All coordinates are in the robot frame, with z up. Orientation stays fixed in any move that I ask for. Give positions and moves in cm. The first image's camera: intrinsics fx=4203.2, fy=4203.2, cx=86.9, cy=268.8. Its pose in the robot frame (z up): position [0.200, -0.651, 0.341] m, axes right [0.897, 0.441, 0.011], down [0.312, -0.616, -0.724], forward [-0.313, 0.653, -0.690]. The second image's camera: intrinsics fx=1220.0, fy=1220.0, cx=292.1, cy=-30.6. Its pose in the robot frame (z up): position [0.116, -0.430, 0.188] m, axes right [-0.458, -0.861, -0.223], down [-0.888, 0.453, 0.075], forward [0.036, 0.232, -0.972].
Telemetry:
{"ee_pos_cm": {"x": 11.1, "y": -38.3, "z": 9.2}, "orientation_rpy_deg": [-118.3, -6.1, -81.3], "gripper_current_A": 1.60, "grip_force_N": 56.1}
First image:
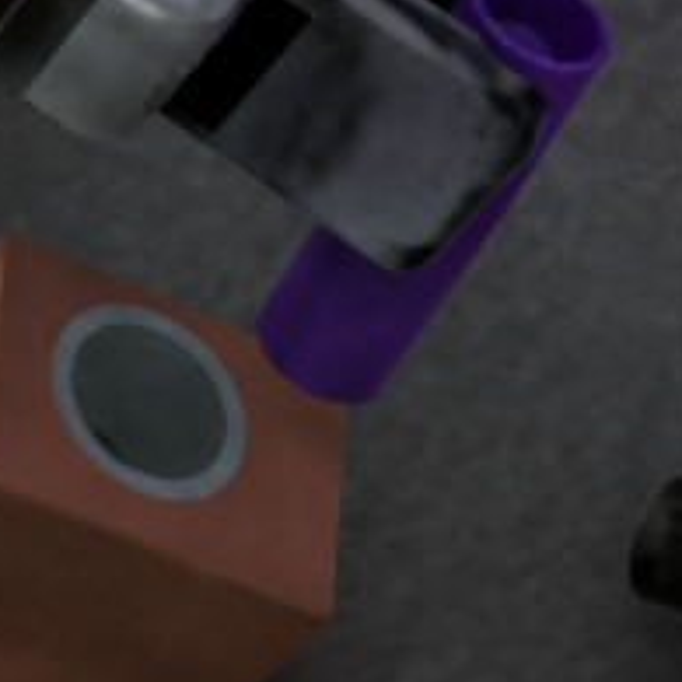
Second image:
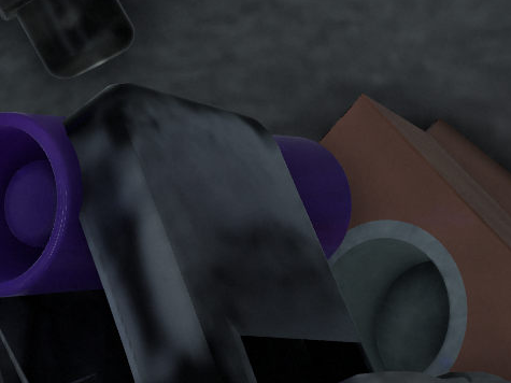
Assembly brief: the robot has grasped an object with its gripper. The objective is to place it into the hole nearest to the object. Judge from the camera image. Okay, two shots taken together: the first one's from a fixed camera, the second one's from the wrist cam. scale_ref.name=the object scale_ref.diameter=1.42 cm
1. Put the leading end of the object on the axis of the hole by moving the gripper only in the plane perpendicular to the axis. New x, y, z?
{"x": 10.5, "y": -37.9, "z": 9.5}

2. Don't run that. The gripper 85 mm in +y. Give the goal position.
{"x": 11.1, "y": -29.8, "z": 9.2}
